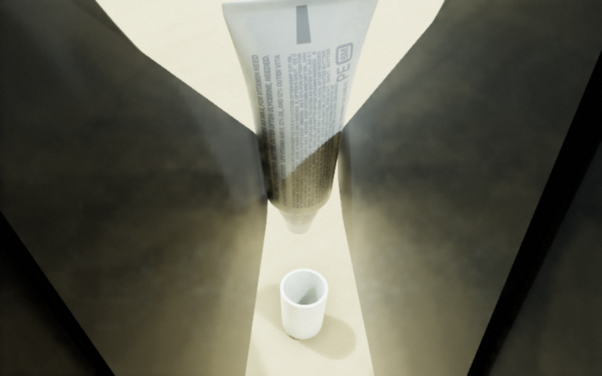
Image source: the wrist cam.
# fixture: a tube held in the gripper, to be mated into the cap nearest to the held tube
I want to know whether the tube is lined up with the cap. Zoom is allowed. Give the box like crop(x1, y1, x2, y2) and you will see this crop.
crop(210, 50, 520, 360)
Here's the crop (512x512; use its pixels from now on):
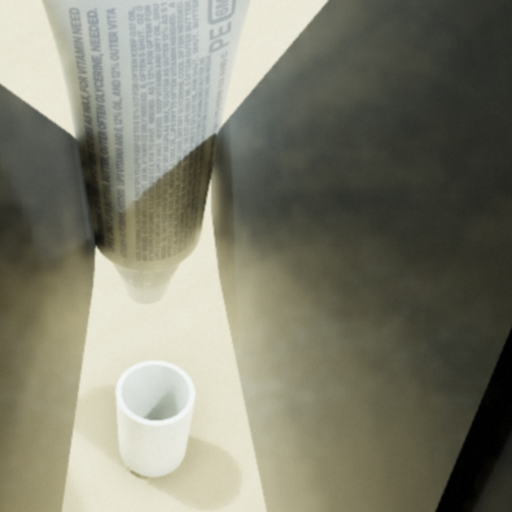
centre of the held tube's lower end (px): [146, 287]
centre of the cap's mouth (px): [155, 391]
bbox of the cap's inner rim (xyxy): [121, 365, 189, 420]
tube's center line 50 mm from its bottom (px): [150, 31]
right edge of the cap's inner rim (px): [189, 393]
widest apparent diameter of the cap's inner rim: 68 px
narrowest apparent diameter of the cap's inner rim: 55 px
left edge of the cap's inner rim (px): [121, 389]
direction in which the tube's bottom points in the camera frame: [-0.01, 0.61, 0.79]
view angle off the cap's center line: 37°
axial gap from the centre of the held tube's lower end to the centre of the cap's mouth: 31 mm
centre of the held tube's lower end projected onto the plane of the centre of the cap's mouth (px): [140, 403]
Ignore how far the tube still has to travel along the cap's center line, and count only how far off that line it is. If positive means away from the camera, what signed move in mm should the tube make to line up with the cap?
+3 mm
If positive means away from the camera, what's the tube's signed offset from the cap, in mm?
-3 mm
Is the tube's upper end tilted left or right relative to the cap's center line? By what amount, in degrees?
left, 1°
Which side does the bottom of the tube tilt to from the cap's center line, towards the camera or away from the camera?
away
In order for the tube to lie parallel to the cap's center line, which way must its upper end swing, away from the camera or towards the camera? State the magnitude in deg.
away, 12°
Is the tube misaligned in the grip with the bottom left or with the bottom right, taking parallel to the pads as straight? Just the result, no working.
left
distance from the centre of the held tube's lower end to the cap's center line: 4 mm
